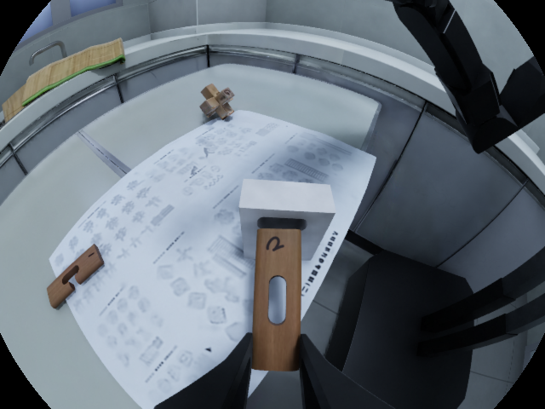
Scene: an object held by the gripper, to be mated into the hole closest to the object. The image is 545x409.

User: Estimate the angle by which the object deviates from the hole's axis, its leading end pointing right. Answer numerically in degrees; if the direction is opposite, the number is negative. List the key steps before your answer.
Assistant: Leading end at x=279, y=231
50 mm back along its center line: x=277, y=309
If it were straight, that would be at x=278, y=307
The difference has a component of 1.7 px left
At about 1.75 px/mm, that's 1.7 / 1.75 = 1.0 mm
Its back end leans asin(1.0 / 50) = 1° that way, so its leading end points right
Answer: 1
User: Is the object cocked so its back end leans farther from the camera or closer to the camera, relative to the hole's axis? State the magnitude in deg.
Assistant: 15° farther
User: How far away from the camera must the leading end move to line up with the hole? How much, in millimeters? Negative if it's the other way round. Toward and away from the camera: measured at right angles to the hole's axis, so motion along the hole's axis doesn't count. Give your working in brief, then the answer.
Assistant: Leading end at x=279, y=231, hole at x=282, y=224
Gap along the axis ≈ 5.5 mm
Pushed straight in, it lands at x=279, y=224
Its miss has a component of 0.3 px closer to the camera
Scale that way ≈ 0.84 px/mm
Offset = 0.3 / 0.84 = 0.4 mm
Answer: 0.4
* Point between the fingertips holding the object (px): x=276, y=340
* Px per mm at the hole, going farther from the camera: 0.8
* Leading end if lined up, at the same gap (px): x=282, y=231
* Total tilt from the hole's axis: 15°
